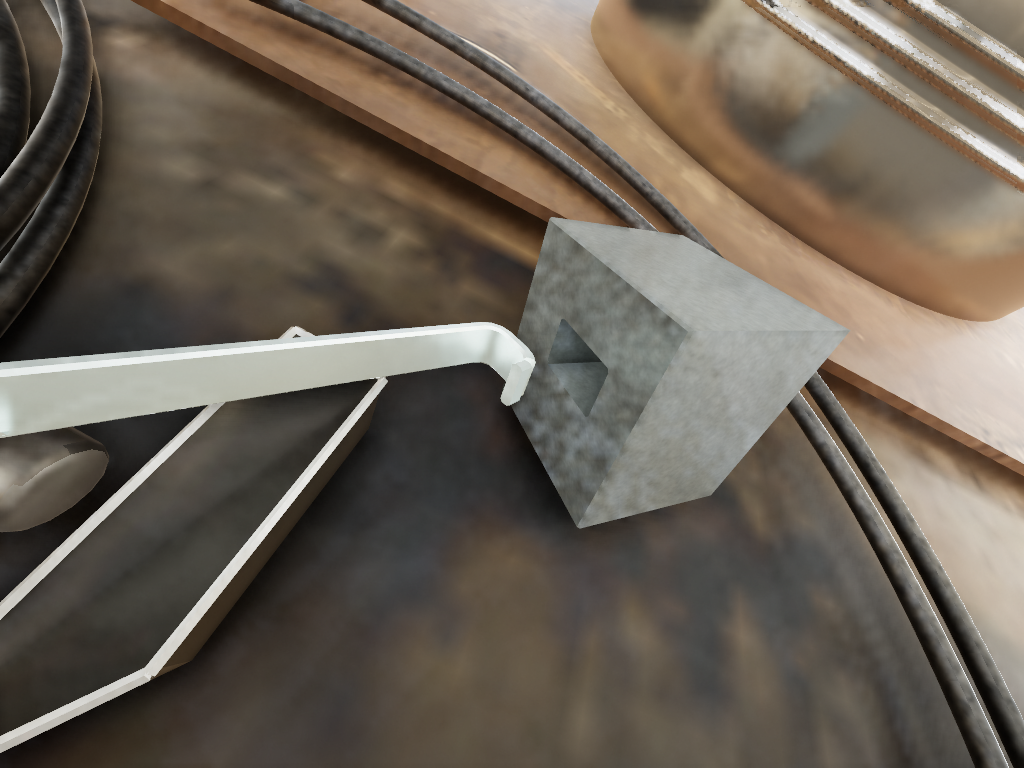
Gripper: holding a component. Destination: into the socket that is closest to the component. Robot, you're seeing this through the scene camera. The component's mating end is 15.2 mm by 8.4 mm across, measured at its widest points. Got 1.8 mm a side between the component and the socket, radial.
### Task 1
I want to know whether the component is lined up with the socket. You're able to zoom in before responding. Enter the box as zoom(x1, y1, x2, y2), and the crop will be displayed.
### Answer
zoom(130, 160, 670, 700)
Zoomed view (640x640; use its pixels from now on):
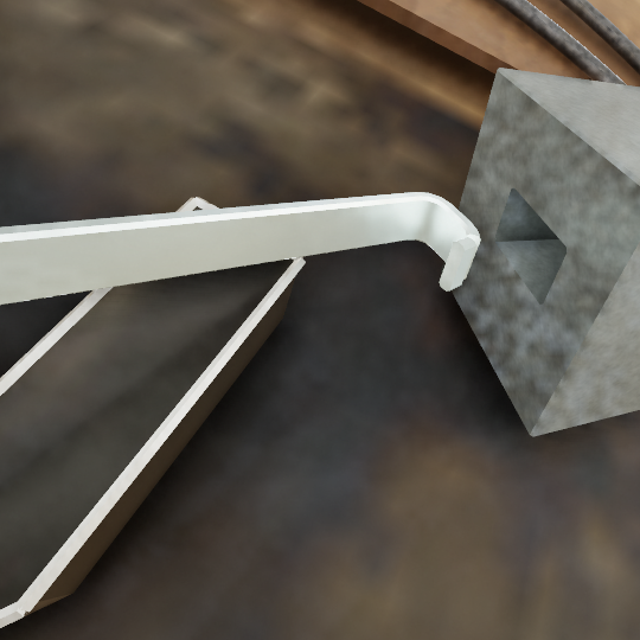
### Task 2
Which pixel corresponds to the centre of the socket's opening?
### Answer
(526, 244)
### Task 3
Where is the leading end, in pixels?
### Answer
(456, 235)
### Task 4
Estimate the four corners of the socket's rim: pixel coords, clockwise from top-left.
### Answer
(512, 185), (568, 249), (541, 307), (493, 240)
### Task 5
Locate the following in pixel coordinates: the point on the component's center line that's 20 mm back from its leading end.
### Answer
(343, 254)
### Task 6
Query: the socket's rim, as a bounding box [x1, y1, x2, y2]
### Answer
[493, 185, 568, 307]
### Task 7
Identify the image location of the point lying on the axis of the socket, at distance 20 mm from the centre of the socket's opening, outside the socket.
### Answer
(417, 249)
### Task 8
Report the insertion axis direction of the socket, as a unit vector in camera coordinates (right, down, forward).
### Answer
[0.90, -0.06, 0.43]
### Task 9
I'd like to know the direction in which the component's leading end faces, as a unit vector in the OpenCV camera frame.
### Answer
[0.76, -0.16, 0.62]
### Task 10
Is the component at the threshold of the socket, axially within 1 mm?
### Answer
No
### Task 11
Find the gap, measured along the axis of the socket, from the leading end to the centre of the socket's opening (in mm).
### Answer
13.2
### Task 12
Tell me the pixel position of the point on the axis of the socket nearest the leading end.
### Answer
(457, 247)
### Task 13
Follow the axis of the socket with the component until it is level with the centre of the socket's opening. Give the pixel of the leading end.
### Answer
(526, 233)
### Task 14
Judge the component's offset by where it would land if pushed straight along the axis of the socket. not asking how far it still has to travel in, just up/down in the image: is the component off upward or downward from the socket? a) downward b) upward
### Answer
b
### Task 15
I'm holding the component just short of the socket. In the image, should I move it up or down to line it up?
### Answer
down
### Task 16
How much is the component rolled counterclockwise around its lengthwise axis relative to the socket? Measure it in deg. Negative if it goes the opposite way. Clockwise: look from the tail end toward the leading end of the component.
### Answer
0
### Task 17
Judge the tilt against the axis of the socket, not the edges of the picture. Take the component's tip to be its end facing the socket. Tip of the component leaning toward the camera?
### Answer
No
